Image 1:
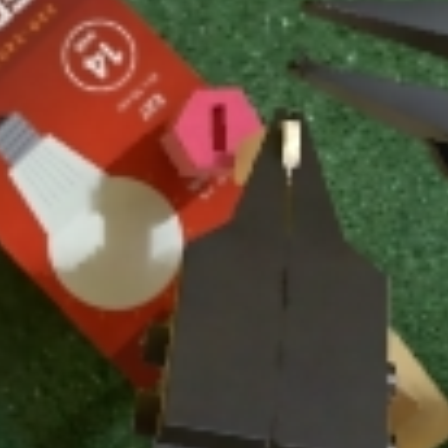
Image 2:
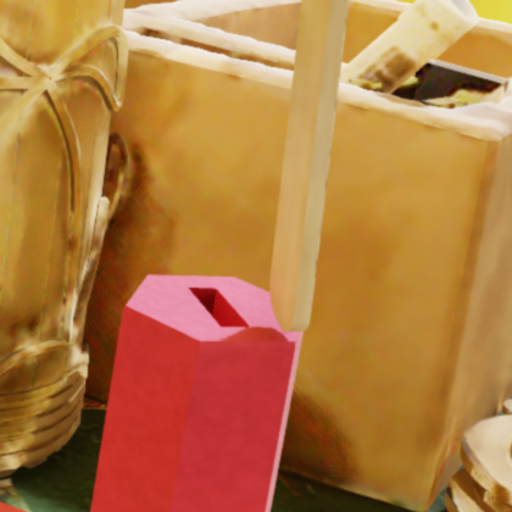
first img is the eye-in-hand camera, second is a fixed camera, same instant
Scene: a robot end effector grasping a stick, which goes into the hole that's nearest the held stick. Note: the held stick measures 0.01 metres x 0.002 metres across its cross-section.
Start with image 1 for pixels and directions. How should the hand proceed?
Tilt the stick's rear end 5 deg right and 3 deg toward the top of the picture, pivoting on its leading end. Turn it 7 deg counterclockwise, as seen from its rear end. Shift the stick 4.9 mm left and 8.6 mm toward the top of the picture. Then guide it straight in.
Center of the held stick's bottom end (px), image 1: (239, 162)
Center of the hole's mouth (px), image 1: (218, 128)
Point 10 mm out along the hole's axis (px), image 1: (223, 124)
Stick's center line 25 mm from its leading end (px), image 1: (245, 161)
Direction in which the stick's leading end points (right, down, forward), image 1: [0.04, -0.04, 1.00]
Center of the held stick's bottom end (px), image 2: (287, 322)
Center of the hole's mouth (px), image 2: (218, 306)
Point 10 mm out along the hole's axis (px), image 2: (232, 223)
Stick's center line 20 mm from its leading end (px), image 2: (307, 151)
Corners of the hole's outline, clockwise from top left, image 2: (187, 287), (215, 288), (250, 327), (221, 326)
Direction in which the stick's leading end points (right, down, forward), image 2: [-0.11, 0.96, 0.25]
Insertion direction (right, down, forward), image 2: [-0.17, 0.97, 0.17]
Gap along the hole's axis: 1.8 mm
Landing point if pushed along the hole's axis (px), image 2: (284, 337)
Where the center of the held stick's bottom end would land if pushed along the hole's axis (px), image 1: (238, 162)

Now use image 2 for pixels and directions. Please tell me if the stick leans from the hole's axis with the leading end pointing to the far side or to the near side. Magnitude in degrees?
5 deg to the far side
